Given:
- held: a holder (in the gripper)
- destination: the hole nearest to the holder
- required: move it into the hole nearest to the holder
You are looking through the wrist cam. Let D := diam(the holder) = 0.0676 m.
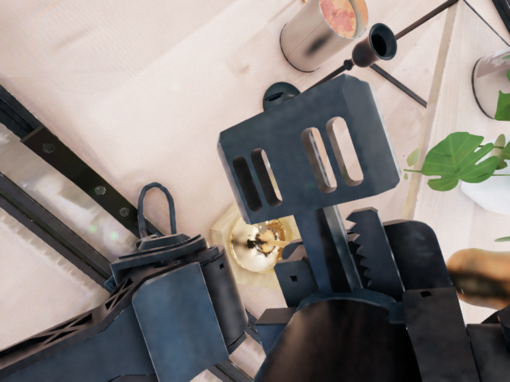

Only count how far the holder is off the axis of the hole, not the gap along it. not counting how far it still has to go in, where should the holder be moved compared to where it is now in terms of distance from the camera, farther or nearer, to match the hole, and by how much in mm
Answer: farther, 13.1 mm
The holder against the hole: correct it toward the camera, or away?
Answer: away
